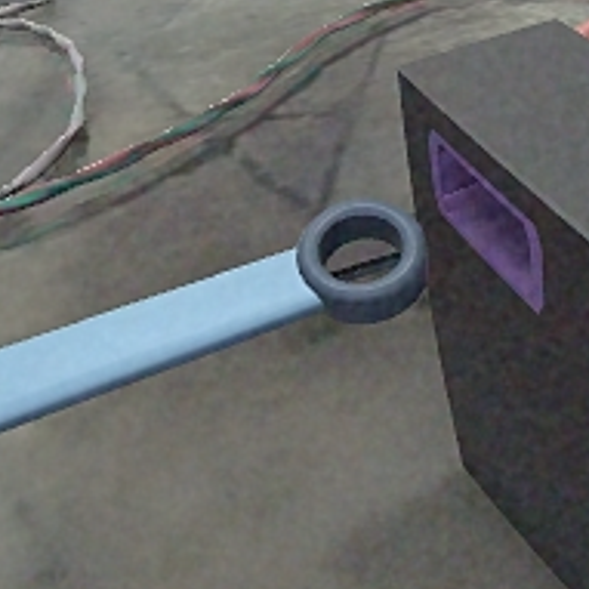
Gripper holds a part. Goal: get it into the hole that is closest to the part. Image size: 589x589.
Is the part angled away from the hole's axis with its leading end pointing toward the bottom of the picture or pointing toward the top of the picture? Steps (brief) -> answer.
Leading end at [422, 238]
30 mm back along its center line: [157, 333]
If it were straight, that would be at [162, 352]
The difference has a component of 19.9 px toward the top of the picture
At about 10.47 px/mm, that's 19.9 / 10.47 = 1.9 mm
Its back end leans asin(1.9 / 30) = 4° that way, so its leading end points toward the bottom of the picture
Answer: Down

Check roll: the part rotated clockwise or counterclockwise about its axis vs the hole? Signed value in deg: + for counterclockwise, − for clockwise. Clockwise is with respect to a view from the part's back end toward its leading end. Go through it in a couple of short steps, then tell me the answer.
Across its leading end, its midline runs from [408, 211] to [438, 267]
Matched to the hole, that would run from [408, 216] to [438, 262]
So it's rolled about 11° clockwise
Answer: -11

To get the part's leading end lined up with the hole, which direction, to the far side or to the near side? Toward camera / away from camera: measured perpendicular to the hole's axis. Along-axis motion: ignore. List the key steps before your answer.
Leading end at [422, 238], hole at [481, 218]
Gap along the axis ≈ 5.8 mm
Pushed straight in, it lands at [468, 218]
Its miss has a component of 11.9 px to the far side
Scale that way ≈ 3.36 px/mm
Offset = 11.9 / 3.36 = 3.5 mm
Answer: Near side

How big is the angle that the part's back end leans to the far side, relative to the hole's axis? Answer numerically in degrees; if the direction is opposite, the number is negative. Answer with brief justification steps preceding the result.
If it were straight, the part would be seen about 73° from end-on
It's seen about 78° from end-on
Its back end leans 78 - 73 = 5° to the far side, so its leading end points to the near side
Answer: 5

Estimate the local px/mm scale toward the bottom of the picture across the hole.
9.6

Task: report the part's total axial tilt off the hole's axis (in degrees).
6

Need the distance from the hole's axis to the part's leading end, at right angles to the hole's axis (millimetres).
3.6
